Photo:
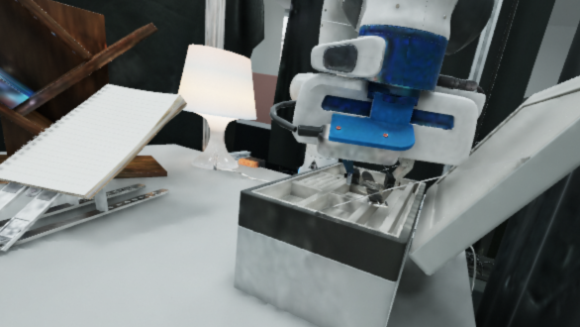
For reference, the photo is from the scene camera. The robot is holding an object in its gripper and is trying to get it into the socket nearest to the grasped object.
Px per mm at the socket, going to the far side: 0.2
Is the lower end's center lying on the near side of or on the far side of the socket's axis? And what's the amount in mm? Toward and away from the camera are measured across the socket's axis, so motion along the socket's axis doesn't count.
Can't tell exactly from this view: probably between 20.0 mm to the near side and 0.0 mm. I'd look again from closer, or from another side.
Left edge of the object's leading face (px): [356, 188]
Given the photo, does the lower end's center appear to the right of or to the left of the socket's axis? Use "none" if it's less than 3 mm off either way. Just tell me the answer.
Right
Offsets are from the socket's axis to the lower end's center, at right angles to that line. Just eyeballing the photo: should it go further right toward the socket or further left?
It should go further left.
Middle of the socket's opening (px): [358, 189]
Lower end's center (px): [370, 190]
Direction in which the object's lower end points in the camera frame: [-0.16, 0.95, 0.27]
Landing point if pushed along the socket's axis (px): [369, 192]
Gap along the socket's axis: 2.9 mm
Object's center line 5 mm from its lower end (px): [370, 186]
